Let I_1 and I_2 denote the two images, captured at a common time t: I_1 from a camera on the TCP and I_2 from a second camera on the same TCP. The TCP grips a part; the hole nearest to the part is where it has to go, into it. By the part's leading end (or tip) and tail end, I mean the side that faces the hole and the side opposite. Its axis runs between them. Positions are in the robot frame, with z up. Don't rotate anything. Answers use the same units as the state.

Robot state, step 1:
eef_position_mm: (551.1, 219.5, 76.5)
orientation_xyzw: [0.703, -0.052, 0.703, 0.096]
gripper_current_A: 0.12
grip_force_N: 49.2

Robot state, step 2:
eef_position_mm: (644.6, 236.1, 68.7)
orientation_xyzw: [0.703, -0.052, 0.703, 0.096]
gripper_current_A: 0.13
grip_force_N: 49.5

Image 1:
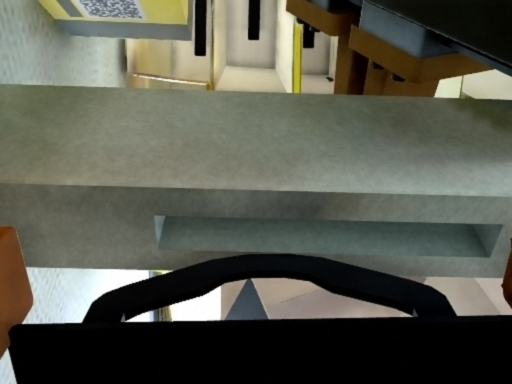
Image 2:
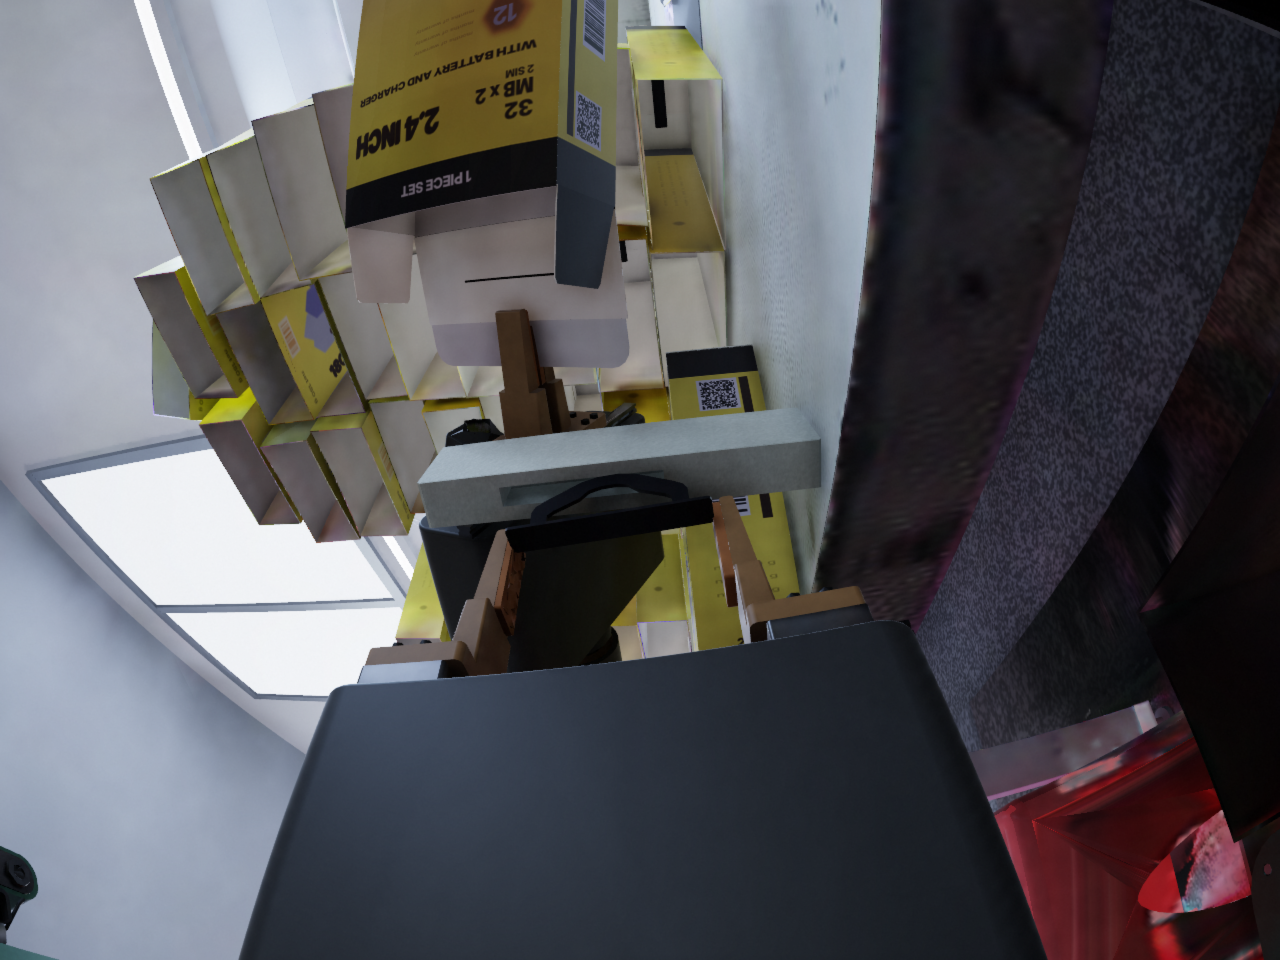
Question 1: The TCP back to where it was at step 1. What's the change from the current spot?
(-93.5, -16.6, 7.8)
